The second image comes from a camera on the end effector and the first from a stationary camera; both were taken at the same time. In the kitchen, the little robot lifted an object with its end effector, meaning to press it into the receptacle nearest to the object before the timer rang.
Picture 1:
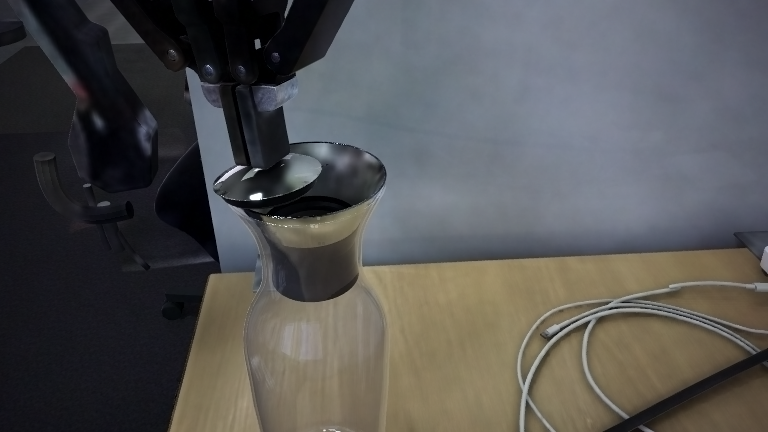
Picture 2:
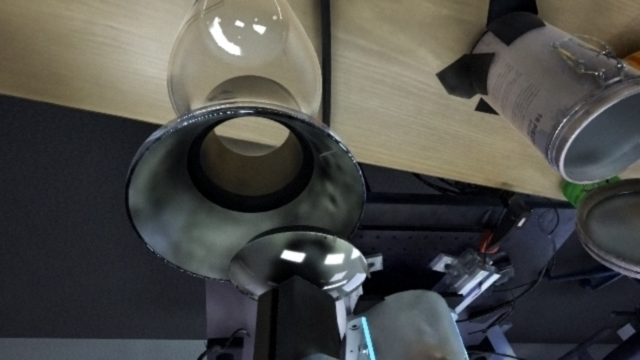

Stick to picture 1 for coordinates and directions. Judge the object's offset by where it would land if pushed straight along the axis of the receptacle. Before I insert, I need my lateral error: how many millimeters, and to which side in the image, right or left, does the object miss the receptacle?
17.5 mm, left

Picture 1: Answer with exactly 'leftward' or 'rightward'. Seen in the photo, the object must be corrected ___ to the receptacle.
rightward

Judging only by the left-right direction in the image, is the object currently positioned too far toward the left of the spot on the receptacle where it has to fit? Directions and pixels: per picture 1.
Yes

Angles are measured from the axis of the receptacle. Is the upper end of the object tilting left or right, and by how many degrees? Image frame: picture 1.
Left, 6 degrees

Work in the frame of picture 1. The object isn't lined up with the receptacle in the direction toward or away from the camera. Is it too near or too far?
Too near

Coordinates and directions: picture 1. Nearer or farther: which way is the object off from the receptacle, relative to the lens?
Nearer

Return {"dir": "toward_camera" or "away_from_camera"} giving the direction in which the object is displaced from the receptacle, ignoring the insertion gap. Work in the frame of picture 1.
{"dir": "toward_camera"}

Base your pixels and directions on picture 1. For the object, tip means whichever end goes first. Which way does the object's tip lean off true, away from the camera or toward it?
Toward

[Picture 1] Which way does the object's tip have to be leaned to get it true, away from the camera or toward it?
Away

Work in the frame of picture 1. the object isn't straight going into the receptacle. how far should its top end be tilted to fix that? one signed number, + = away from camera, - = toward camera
-6°
